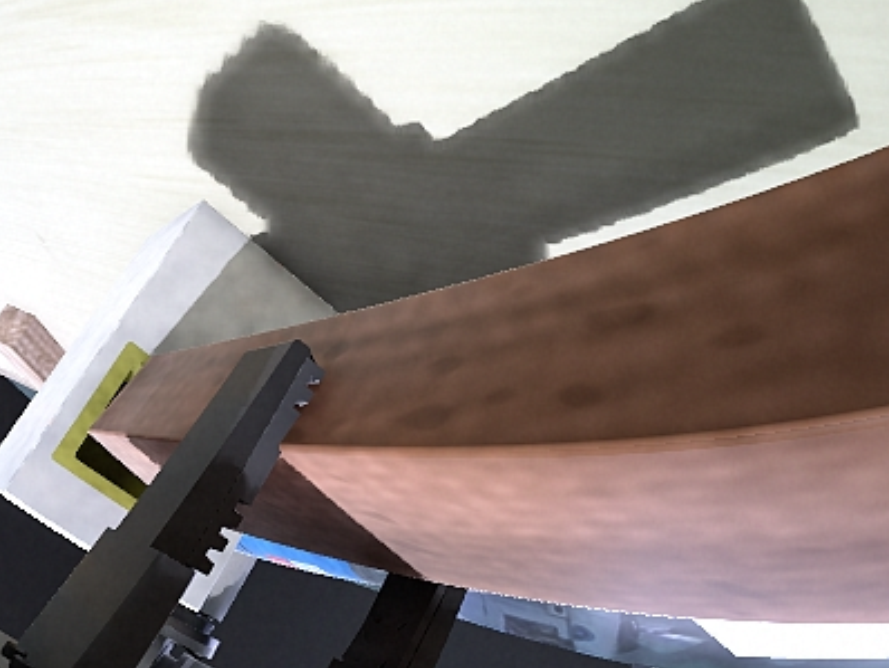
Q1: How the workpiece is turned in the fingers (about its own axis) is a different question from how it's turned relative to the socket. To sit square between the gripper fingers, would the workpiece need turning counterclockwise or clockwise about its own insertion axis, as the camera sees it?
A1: Counterclockwise
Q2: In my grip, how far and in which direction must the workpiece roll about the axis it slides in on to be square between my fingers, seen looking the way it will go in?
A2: 6° counterclockwise
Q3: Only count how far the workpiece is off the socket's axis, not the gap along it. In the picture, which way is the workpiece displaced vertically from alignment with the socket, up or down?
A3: Up
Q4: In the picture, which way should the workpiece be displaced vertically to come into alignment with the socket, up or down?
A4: Down
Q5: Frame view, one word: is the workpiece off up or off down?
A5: up
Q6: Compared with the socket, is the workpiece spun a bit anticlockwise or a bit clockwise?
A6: clockwise
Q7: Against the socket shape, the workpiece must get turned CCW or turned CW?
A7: CCW
